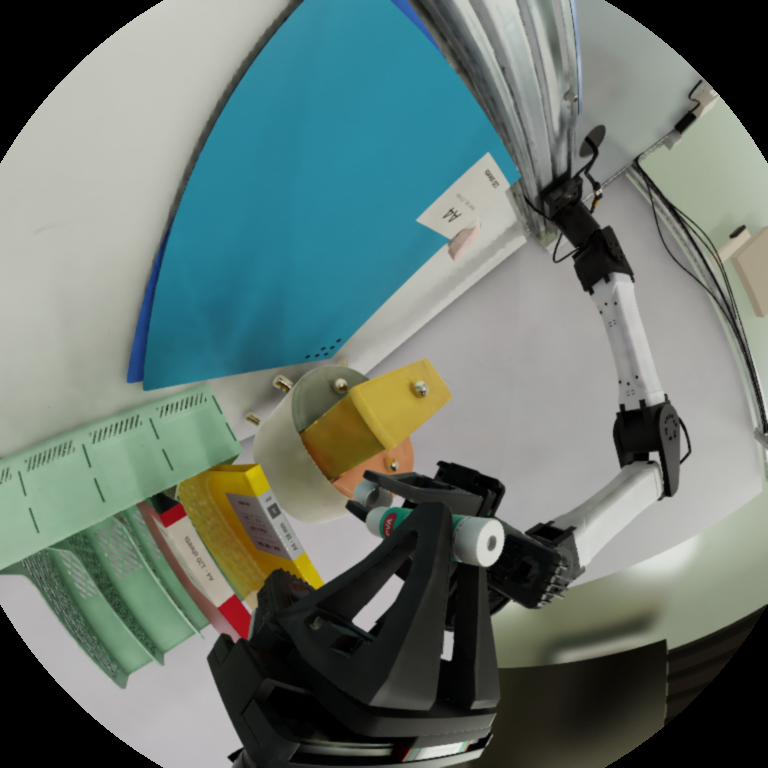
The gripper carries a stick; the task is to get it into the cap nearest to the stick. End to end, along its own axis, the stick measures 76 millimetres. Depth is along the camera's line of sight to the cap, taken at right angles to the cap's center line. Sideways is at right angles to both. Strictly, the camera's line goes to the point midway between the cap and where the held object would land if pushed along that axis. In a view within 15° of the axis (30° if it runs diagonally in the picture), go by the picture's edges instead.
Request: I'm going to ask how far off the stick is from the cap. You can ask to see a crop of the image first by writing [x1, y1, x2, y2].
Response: [330, 460, 430, 560]
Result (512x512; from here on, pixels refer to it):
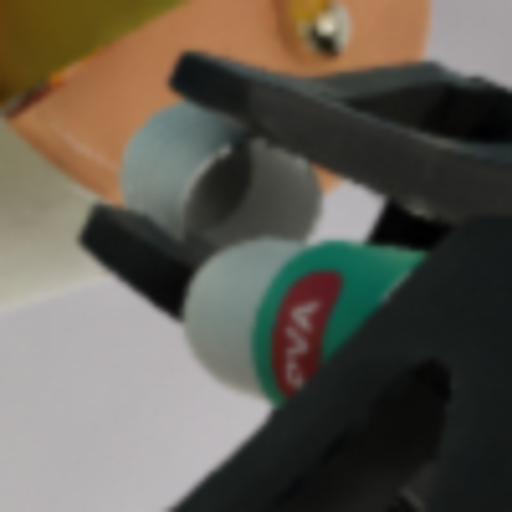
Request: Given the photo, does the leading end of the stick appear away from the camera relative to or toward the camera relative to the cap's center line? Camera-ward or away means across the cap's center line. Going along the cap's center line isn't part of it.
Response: toward
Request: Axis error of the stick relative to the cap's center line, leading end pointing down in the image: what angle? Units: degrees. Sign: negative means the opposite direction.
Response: +14.8
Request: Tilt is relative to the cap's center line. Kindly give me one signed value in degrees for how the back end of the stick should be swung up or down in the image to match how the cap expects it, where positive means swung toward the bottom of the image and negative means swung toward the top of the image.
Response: +14.8°
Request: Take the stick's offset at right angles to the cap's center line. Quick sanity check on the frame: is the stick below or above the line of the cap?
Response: Below
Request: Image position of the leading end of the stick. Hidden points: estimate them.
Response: (240, 311)
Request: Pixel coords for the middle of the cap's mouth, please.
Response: (250, 215)
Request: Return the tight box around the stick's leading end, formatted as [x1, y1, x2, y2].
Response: [178, 242, 299, 380]
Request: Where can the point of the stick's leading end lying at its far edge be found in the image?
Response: (287, 346)
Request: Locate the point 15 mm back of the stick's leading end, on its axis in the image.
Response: (324, 332)
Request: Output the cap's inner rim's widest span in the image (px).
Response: 145 px
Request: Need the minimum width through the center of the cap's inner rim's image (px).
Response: 125 px
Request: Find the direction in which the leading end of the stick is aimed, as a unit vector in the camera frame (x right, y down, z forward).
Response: [-0.58, 0.22, 0.78]
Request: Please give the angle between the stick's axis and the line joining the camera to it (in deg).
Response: 35.6°
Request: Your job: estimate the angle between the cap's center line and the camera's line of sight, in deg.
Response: 30.7°
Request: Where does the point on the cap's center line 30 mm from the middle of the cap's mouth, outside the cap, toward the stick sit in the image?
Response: (370, 297)
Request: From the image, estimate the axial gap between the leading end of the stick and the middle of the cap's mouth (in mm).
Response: 18.5 mm
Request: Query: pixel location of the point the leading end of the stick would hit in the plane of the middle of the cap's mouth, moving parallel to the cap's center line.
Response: (176, 257)
